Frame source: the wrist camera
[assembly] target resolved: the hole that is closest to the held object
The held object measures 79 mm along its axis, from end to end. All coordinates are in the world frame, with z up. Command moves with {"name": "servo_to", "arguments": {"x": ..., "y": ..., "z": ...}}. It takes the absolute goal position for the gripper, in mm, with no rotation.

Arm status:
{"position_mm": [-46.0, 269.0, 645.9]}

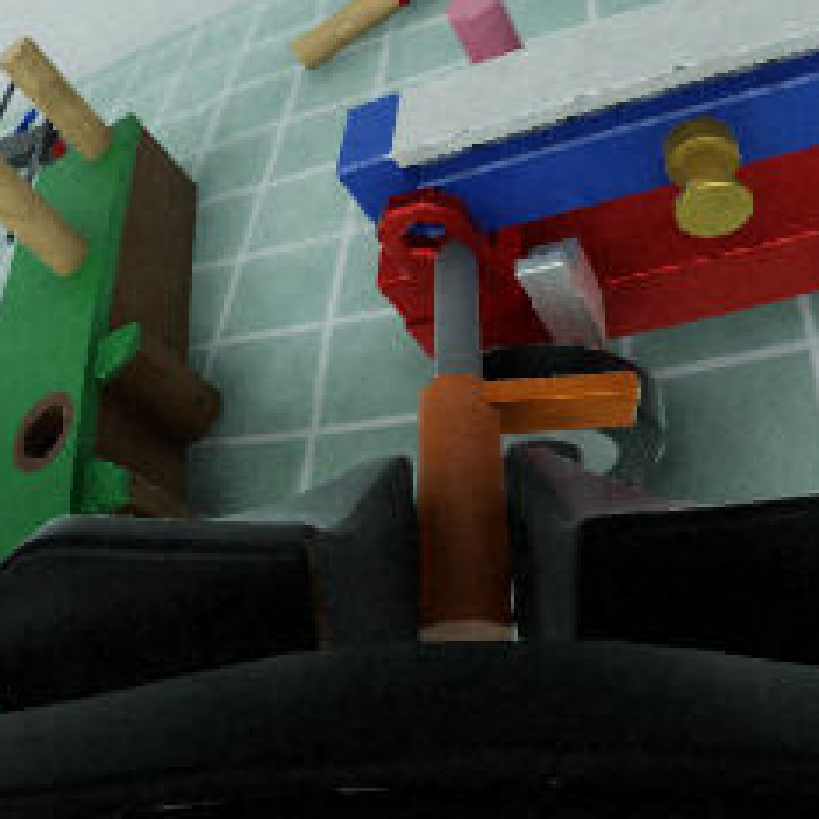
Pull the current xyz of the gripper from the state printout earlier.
[-46.0, 269.0, 645.9]
